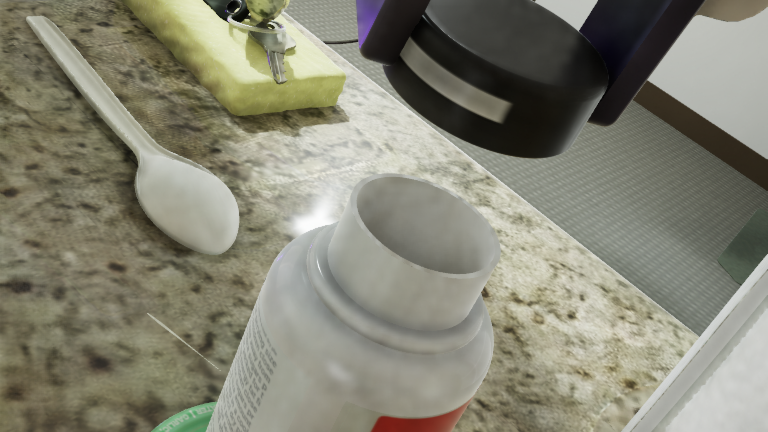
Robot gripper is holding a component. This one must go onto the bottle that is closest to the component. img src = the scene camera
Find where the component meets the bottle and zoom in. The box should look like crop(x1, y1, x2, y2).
crop(240, 0, 650, 410)
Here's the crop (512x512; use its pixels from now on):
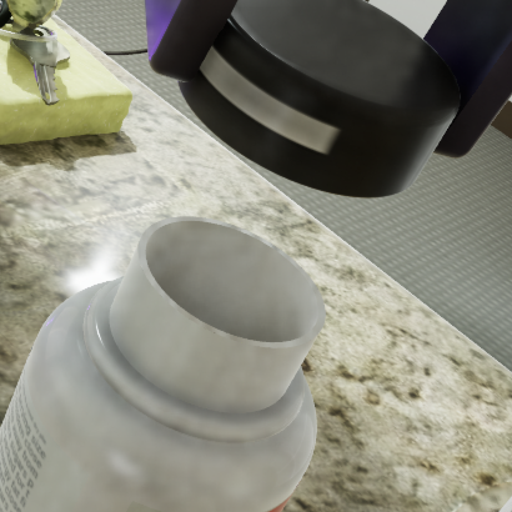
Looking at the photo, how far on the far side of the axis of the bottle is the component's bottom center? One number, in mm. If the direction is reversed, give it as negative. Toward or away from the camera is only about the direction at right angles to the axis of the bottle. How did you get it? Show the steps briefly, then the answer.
Bottom at (298, 117), bottle at (233, 278)
Gap along the axis ≈ 24.7 mm
Pushed straight on, it lands at (235, 243)
Its miss has a component of 31.3 px to the far side
Scale that way ≈ 3.19 px/mm
Offset = 31.3 / 3.19 = 9.8 mm
Final answer: 9.8
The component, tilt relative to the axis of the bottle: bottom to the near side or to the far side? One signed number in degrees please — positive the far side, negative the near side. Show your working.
Bottom at (298, 117)
10 mm back along its center line: (326, 61)
If it were straight, that would be at (327, 60)
The difference has a component of 1.1 px to the near side
At about 2.31 px/mm, that's 1.1 / 2.31 = 0.5 mm
Its back end leans asin(0.5 / 10) = 3° that way, so its bottom points to the far side
Final answer: 3
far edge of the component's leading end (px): (322, 71)
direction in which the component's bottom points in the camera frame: [-0.35, 0.74, 0.57]
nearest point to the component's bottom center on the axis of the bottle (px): (299, 147)
